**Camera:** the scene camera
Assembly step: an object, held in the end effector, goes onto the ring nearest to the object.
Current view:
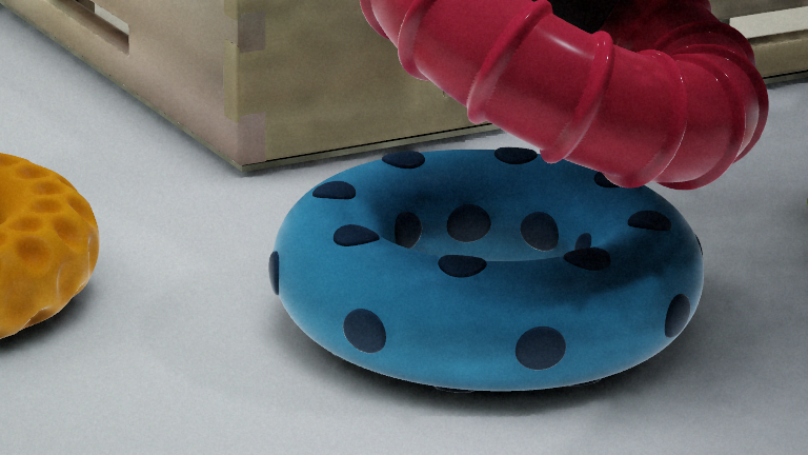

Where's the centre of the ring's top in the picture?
(491, 201)

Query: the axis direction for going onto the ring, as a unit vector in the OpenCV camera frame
[-0.02, 0.93, 0.36]

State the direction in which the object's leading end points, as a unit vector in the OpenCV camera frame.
[-0.43, 0.81, 0.40]

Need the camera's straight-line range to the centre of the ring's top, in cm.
55.9 cm

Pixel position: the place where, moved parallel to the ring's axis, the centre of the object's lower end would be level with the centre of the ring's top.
(527, 198)

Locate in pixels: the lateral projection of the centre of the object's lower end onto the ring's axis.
(495, 92)

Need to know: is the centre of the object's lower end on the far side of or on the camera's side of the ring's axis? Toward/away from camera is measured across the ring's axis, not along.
far side

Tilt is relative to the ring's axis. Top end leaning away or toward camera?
toward

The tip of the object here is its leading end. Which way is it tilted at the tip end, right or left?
left

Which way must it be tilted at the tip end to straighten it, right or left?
right
